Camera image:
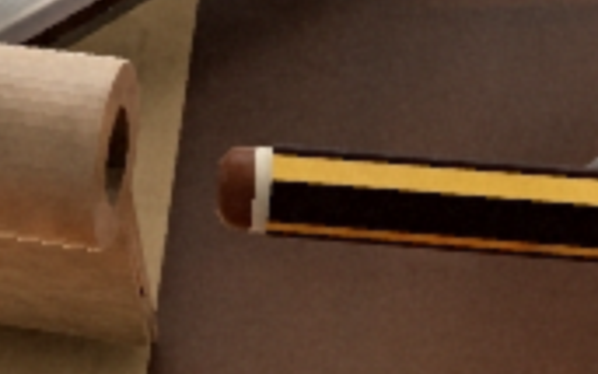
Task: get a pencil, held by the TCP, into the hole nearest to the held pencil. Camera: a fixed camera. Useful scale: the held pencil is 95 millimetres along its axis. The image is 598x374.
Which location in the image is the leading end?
(217, 186)
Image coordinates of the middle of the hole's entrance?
(117, 156)
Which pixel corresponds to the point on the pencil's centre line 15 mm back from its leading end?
(410, 201)
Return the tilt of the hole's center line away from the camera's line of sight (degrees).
78°
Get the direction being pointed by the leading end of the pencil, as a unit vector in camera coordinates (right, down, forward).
[-0.99, -0.08, 0.07]
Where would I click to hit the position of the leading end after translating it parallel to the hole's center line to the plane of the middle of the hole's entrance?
(110, 171)
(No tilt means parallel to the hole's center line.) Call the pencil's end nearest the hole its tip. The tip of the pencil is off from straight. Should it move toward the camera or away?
away
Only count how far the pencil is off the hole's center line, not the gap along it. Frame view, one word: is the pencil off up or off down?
down
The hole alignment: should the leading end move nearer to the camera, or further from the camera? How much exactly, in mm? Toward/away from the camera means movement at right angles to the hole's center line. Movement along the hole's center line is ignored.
Further, 1.8 mm
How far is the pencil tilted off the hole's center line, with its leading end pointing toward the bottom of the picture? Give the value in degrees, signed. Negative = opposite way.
3
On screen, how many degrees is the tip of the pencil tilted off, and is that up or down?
3°, down
